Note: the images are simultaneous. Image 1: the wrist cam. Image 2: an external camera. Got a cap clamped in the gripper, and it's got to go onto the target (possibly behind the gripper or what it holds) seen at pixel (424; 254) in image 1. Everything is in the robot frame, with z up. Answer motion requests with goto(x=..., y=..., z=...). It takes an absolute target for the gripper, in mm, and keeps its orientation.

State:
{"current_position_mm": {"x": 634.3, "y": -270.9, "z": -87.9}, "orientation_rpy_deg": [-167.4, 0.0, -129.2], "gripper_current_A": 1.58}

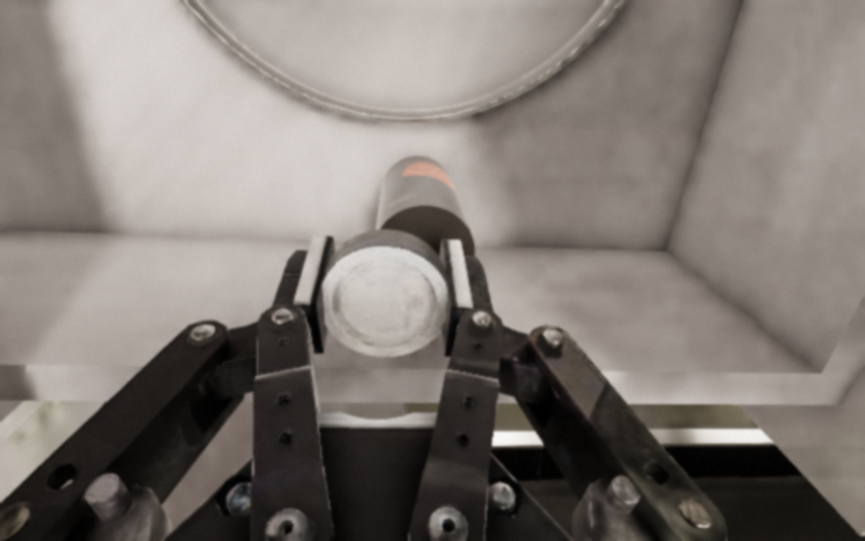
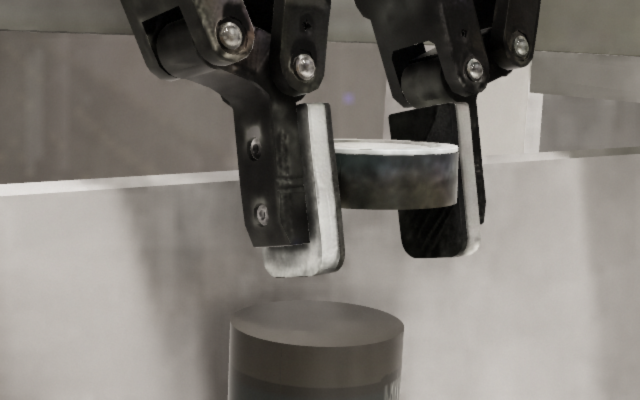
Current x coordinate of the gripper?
634.3
